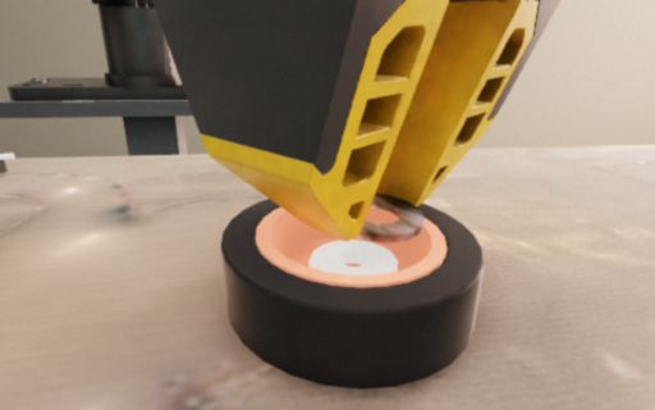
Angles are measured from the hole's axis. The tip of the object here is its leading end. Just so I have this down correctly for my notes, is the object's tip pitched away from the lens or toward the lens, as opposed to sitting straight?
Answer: Away
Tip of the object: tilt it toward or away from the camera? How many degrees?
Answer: Toward, 4°
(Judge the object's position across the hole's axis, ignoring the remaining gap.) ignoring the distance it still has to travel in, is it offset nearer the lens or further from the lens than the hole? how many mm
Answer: further from the lens, 6 mm
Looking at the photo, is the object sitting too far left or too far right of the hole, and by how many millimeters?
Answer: Too far right, 7 mm
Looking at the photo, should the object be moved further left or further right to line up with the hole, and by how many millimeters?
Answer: Further left, 7 mm
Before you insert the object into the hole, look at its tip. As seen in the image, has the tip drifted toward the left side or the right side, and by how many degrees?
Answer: The left side, 3 degrees
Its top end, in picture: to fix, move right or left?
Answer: left
